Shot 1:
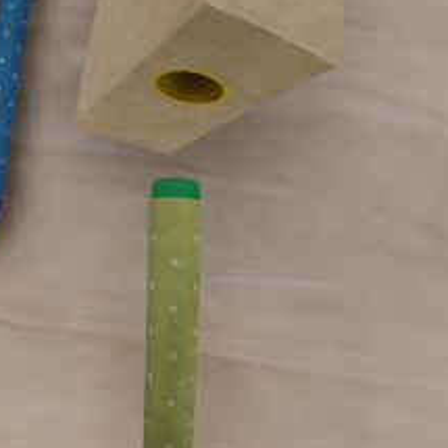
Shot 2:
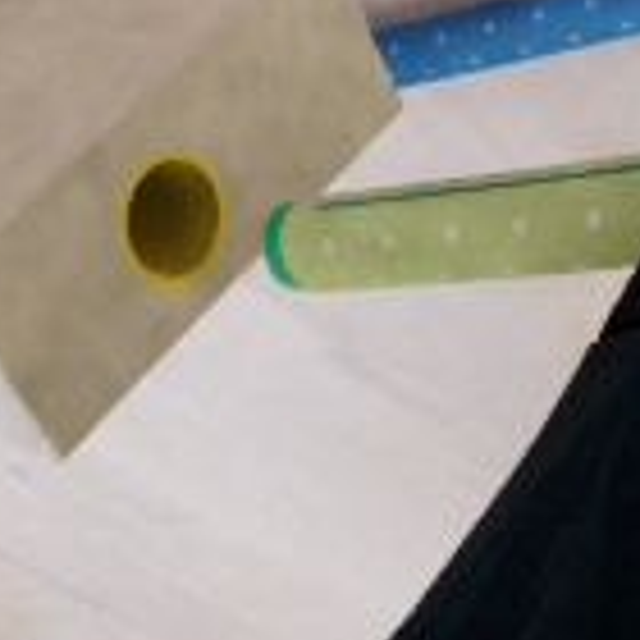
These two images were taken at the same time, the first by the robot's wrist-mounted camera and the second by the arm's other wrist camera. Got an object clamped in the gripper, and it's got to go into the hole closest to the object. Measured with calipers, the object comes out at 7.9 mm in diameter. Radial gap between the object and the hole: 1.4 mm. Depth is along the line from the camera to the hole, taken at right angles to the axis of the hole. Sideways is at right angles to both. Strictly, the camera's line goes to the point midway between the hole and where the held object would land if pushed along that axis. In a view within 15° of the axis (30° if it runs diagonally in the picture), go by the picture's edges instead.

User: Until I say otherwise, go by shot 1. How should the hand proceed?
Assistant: Tilt the object's tail end 7.4° left and 9.7° toward the camera, pivoting on its leading end. Then guide it straight in.
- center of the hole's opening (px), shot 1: [189, 87]
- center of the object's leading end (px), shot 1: [175, 181]
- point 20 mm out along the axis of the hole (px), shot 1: [172, 202]
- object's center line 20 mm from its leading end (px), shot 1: [172, 311]
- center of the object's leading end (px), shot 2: [294, 246]
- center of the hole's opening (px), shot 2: [174, 219]
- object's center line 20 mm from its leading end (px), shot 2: [460, 230]
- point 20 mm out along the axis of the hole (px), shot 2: [322, 254]
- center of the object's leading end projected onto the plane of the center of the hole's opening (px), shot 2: [174, 217]
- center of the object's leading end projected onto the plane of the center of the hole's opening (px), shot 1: [189, 88]
